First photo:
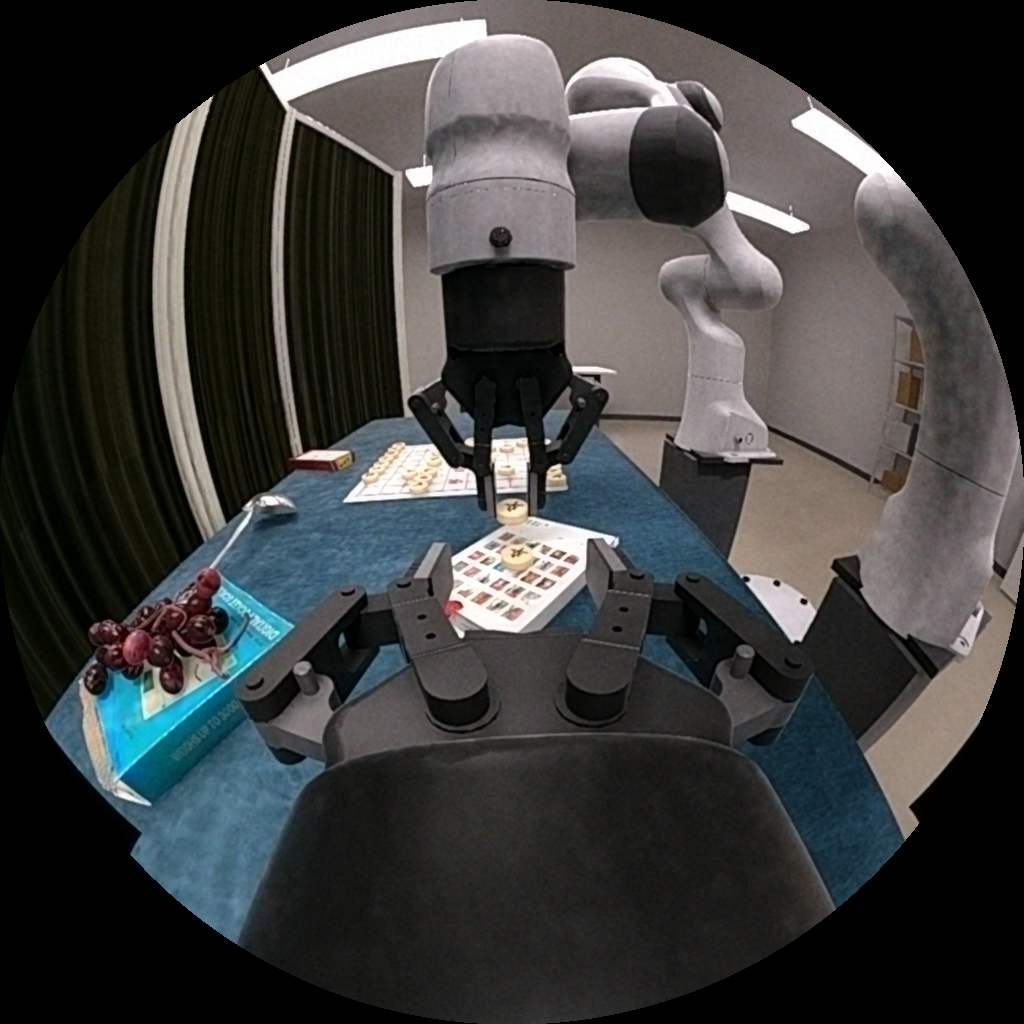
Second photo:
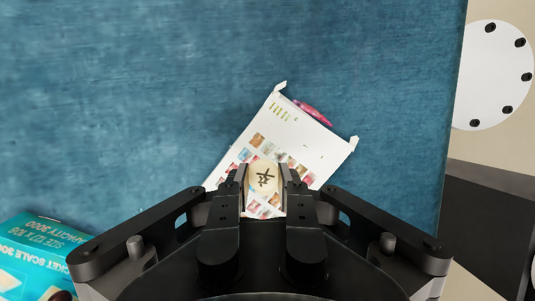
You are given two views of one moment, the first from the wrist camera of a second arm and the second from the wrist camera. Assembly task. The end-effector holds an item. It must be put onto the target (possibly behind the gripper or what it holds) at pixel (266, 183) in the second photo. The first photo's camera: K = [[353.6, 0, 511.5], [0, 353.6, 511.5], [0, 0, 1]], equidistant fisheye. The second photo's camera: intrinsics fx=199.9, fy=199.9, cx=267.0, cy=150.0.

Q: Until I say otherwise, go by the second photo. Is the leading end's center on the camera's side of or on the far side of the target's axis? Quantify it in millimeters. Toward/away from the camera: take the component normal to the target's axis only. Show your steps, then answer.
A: The second photo: leading end at (263, 172), target at (266, 183)
The first photo: leading end at (512, 517), target at (516, 552)
Let g be the gap along the axis, d the offset away from the second photo's camera, and s the offset to the right in the second photo
s ≈ -2.4 mm
In the second photo it looks -9.0 mm out along the axis: 0.32 g + 0.95 d + 0.02 s = -9.0
In the first photo it looks 27.3 mm out along the axis: 0.84 g - 0.54 d + 0.01 s = 27.3
Solving: g = 21.8 mm, d = -16.8 mm
Final answer: camera's side, 16.8 mm
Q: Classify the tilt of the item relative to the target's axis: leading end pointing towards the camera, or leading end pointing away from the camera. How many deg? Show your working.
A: If it were straight, the item would be seen about 16° from end-on
It's seen about 21° from end-on
Its back end leans 21 - 16 = 5° away from the camera, so its leading end points towards the camera
Final answer: towards, 5 deg
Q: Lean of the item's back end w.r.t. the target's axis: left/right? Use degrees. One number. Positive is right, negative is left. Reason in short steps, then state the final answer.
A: Leading end at (263, 172)
10 mm back along its center line: (263, 177)
If it were straight, that would be at (263, 176)
The difference has a component of 0.0 px left
At about 1.28 px/mm, that's 0.0 / 1.28 = 0.0 mm
Its back end leans asin(0.0 / 10) = 0° that way
Final answer: 0
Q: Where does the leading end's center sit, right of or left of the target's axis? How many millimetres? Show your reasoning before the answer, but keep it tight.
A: Leading end at (263, 172), target at (266, 183)
Gap along the axis ≈ 21.7 mm
Pushed straight on, it lands at (263, 166)
Its miss has a component of 2.6 px left
Scale that way ≈ 1.06 px/mm
Offset = 2.6 / 1.06 = 2.5 mm
Final answer: left, 2.5 mm
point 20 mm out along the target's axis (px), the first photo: (516, 529)
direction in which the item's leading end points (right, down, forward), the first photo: [0.03, 0.86, 0.51]
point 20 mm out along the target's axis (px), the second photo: (266, 191)
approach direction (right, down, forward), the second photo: [-0.02, -0.16, 0.99]
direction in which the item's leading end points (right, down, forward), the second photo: [-0.02, -0.25, 0.97]
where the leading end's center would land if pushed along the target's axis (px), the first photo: (513, 541)
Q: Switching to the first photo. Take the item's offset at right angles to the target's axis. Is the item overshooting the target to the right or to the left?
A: left
